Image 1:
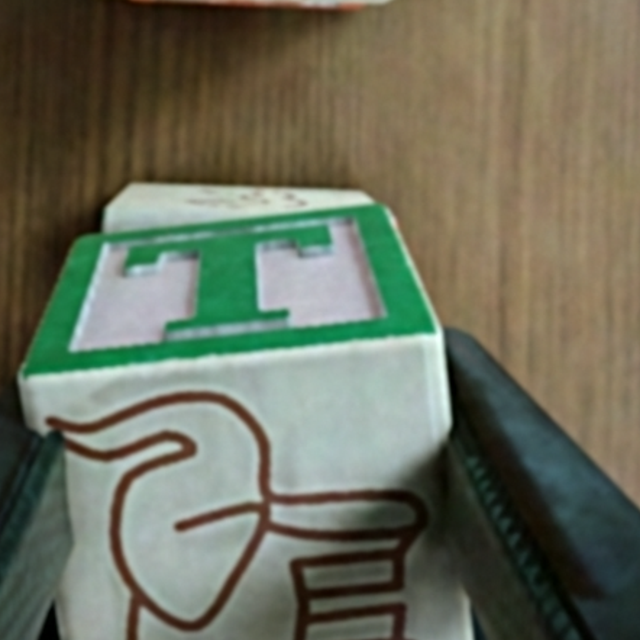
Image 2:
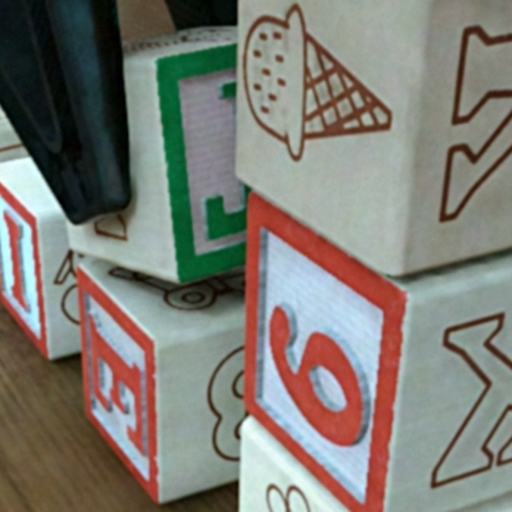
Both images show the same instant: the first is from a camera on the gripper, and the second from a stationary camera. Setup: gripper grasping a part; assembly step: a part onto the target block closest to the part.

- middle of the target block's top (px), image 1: (245,361)
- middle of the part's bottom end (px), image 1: (247,366)
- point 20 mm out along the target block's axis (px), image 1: (248,420)
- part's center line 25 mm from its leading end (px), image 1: (251,516)
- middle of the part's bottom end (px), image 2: (201,246)
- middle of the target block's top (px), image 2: (199,276)
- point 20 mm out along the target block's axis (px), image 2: (199,150)
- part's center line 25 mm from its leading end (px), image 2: (184,74)
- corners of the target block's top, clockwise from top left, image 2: (73,260), (238,222), (337,292), (152,340)
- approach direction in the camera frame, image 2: [0.05, 0.83, 0.55]
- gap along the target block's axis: 5.4 mm
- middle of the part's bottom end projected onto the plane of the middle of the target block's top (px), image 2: (201,278)
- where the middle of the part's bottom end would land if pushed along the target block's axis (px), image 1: (247,353)

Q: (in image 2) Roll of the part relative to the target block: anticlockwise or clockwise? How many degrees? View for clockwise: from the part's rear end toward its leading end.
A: anticlockwise, 9°

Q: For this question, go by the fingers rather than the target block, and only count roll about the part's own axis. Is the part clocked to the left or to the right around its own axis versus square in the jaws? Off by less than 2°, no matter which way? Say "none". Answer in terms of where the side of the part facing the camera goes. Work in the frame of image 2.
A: right

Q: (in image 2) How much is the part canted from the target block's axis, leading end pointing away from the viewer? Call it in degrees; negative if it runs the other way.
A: -10

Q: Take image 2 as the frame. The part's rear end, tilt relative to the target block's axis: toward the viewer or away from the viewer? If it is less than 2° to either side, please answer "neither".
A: away

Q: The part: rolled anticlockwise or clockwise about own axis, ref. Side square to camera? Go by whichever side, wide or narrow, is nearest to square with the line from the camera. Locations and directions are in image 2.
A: anticlockwise

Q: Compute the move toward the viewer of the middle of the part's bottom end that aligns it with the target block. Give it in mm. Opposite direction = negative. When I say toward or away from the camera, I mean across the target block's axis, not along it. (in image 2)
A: -0.8

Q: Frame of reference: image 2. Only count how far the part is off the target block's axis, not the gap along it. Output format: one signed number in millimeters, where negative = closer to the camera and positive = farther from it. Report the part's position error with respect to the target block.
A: -0.8
